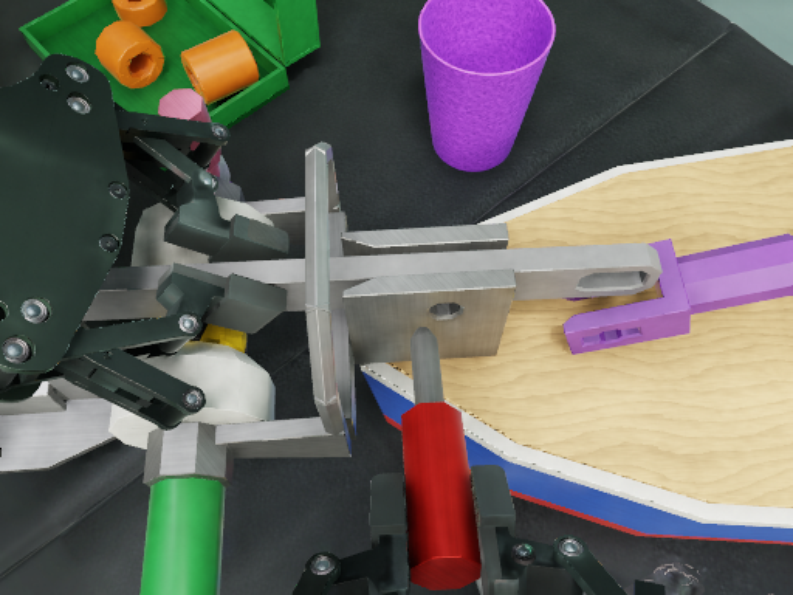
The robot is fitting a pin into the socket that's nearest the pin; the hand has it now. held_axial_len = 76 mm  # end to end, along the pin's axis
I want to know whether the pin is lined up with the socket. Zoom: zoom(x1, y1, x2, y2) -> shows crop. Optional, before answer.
zoom(330, 300, 490, 460)
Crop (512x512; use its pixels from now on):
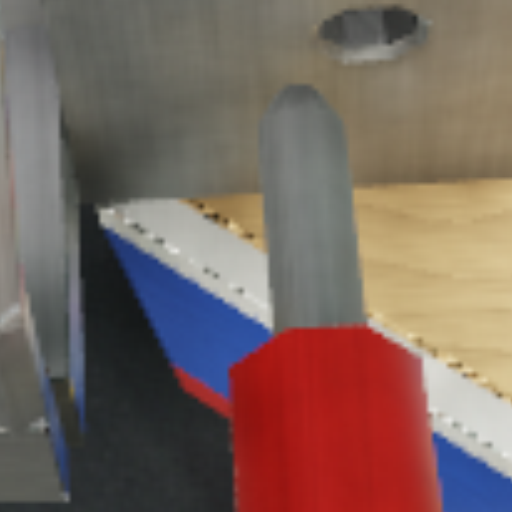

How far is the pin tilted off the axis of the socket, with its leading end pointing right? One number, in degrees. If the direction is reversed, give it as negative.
-1

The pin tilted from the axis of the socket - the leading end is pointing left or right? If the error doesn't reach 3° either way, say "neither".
neither

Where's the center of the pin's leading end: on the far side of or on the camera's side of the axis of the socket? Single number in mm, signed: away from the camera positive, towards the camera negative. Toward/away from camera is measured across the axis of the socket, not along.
2.6

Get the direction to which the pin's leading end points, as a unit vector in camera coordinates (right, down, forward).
[-0.04, -0.69, 0.73]

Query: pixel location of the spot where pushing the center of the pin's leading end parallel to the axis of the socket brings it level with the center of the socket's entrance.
[293, 52]

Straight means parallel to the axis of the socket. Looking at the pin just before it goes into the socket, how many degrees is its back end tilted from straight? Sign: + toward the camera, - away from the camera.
+19°

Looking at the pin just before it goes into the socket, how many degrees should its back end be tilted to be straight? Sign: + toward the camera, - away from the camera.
-19°

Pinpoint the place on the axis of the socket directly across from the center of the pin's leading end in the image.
[374, 79]

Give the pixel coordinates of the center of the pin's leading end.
[297, 97]

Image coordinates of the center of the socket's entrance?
[370, 33]
